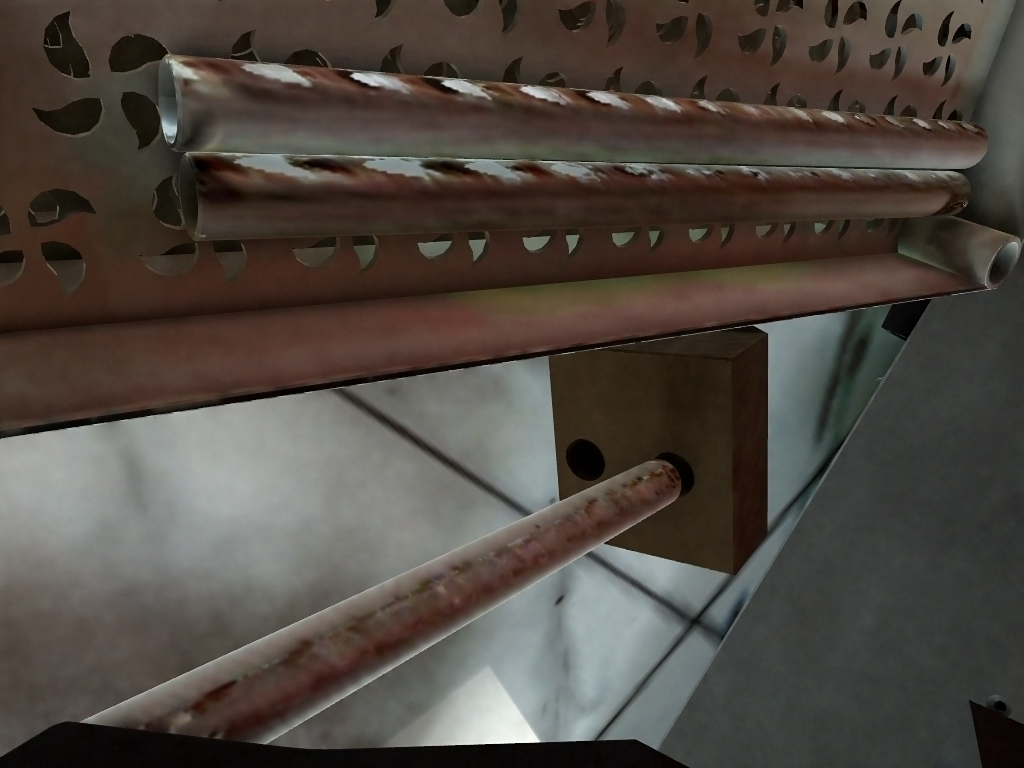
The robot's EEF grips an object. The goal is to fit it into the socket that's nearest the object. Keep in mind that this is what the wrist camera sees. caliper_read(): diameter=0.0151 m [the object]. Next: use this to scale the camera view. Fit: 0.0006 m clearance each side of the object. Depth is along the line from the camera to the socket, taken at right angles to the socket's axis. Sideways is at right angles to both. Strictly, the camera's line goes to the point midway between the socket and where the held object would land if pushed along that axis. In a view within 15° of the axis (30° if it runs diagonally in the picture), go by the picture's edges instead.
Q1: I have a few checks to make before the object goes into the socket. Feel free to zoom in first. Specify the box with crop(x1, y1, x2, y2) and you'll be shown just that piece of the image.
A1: crop(560, 410, 770, 620)
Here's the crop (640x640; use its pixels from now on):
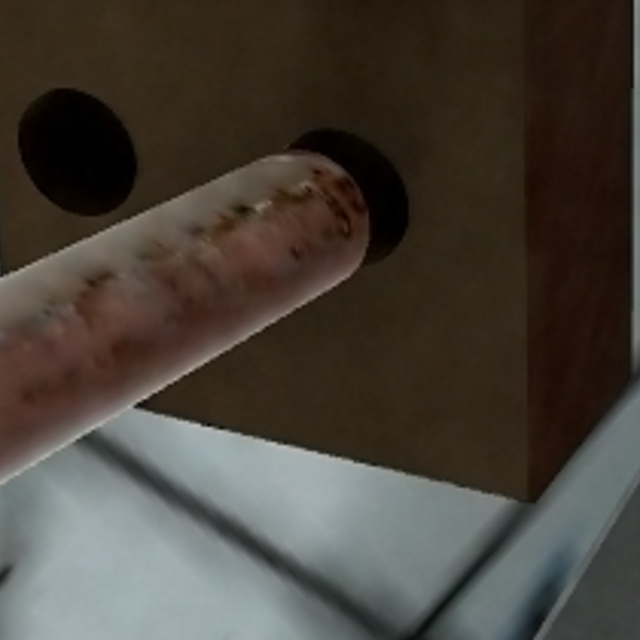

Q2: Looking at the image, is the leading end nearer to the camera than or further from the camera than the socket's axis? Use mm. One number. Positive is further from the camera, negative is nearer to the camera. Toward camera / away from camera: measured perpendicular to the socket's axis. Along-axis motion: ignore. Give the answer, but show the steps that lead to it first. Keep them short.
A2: Leading end at (304,218), socket at (339,198)
Gap along the axis ≈ 12.9 mm
Pushed straight in, it lands at (354,175)
Its miss has a component of 27.1 px nearer to the camera
Scale that way ≈ 7.57 px/mm
Offset = 27.1 / 7.57 = 3.6 mm
Answer: -3.6

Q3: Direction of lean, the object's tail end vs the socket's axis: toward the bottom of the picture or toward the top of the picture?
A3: Up

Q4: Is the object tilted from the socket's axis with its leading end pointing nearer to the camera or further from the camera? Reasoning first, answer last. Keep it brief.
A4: Leading end at (304,218)
50 mm back along its center line: (72,340)
If it were straight, that would be at (63,425)
The difference has a component of 57.2 px nearer to the camera
At about 8.39 px/mm, that's 57.2 / 8.39 = 6.8 mm
Its tail end leans asin(6.8 / 50) = 8° that way, so its leading end points further from the camera
Answer: Further
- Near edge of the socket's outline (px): (386,157)
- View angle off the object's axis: 28 degrees
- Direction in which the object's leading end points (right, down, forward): [0.56, -0.12, 0.82]
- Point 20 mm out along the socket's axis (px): (258,268)
